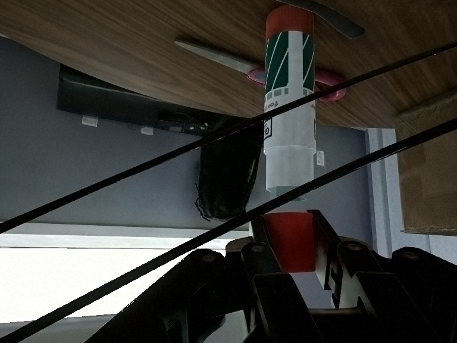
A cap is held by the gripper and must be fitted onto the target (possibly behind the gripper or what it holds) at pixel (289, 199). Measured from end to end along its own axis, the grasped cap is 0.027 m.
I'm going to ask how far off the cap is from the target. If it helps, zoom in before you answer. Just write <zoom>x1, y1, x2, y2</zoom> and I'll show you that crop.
<zoom>220, 180, 330, 290</zoom>
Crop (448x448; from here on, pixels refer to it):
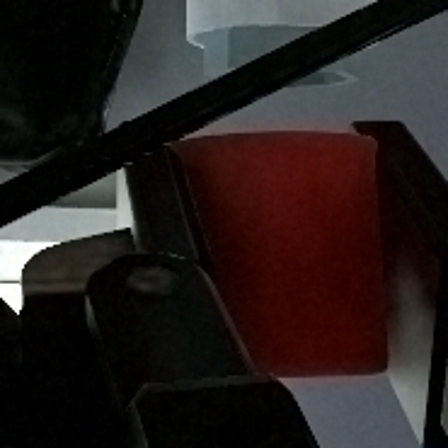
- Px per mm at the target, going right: 8.3
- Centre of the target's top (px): (281, 78)
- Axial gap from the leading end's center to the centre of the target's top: 8.2 mm
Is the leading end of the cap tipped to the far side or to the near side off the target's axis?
Far side
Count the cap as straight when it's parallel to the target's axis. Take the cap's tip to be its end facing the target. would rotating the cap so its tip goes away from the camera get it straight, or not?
no
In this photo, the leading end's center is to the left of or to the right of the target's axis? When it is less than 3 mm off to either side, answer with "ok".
ok
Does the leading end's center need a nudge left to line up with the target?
No
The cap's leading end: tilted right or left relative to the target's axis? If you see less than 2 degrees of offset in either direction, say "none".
Left
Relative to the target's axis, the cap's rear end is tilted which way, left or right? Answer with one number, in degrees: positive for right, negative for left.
4
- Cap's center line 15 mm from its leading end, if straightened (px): (265, 272)
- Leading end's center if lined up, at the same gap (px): (281, 145)
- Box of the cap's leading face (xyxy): [157, 130, 377, 158]
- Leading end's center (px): (266, 145)
